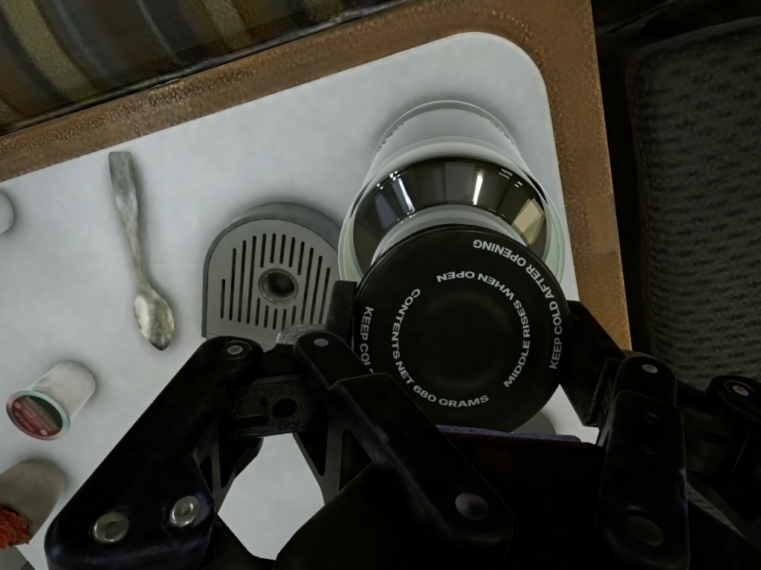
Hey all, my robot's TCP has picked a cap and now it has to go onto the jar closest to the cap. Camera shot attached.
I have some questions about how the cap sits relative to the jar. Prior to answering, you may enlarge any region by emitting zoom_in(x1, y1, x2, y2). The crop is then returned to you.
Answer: zoom_in(260, 100, 650, 490)
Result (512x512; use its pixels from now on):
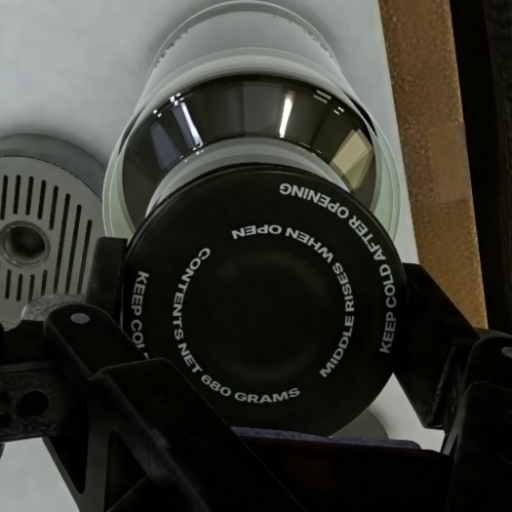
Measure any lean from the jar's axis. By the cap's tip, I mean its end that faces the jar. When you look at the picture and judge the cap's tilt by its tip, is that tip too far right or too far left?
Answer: The tip is too far left.
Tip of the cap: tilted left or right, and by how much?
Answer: Left by 9°
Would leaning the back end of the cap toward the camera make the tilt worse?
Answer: Yes
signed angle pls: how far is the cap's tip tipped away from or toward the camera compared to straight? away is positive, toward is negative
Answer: +18°
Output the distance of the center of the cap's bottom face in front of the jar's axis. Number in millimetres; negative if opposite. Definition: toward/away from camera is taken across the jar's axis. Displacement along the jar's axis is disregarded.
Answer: -0.4
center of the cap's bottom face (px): (256, 306)
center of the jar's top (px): (251, 262)
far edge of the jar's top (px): (256, 357)
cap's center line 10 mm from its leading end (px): (264, 316)
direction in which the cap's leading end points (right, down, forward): [-0.04, -0.13, 0.99]
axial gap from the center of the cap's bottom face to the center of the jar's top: 21.5 mm
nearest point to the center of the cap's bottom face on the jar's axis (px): (253, 304)
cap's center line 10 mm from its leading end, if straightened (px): (257, 329)
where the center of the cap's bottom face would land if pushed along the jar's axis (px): (253, 264)
